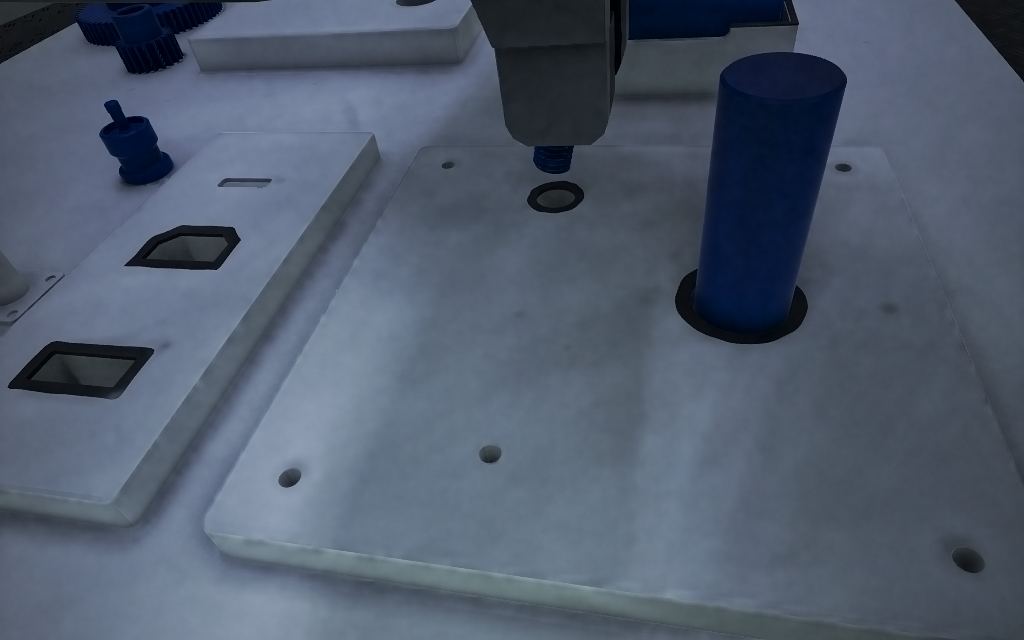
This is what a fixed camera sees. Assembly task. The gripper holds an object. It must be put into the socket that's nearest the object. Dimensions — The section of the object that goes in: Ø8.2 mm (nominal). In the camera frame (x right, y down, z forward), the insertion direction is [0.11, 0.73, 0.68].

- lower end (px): (551, 164)
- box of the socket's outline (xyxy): [536, 185, 575, 207]
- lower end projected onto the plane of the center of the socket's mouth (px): (553, 196)
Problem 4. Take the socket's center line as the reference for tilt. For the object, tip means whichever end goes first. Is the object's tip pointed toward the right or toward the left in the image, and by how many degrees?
Toward the left, 11°
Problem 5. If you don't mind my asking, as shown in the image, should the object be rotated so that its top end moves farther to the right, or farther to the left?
Its top end should move 11° farther to the left.
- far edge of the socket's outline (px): (555, 186)
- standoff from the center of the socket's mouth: 8.1 mm
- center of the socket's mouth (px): (555, 196)
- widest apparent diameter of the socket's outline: 40 px
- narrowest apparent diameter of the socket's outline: 21 px
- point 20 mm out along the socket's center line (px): (549, 112)
